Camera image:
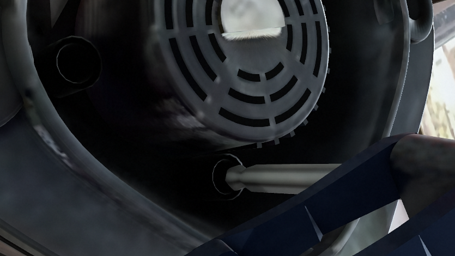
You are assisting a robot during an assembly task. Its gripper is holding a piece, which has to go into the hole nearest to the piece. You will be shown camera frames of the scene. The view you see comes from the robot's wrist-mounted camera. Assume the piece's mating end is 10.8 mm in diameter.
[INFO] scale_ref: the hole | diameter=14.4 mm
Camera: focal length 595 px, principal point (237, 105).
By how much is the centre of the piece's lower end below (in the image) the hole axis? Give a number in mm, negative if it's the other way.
0.4

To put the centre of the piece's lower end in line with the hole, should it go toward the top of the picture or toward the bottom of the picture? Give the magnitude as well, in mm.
0.4 mm up

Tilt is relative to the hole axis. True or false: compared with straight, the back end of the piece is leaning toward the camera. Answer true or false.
true

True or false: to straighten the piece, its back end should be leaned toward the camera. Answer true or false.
false
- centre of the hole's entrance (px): (227, 176)
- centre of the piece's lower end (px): (231, 177)
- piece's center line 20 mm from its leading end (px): (260, 178)
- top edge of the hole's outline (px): (226, 158)
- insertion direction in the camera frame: [-0.64, 0.13, 0.76]
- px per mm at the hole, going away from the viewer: 1.8
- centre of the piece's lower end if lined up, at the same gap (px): (231, 176)
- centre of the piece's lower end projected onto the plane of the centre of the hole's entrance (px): (227, 177)
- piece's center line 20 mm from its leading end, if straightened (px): (263, 175)
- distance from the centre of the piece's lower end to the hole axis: 0.4 mm
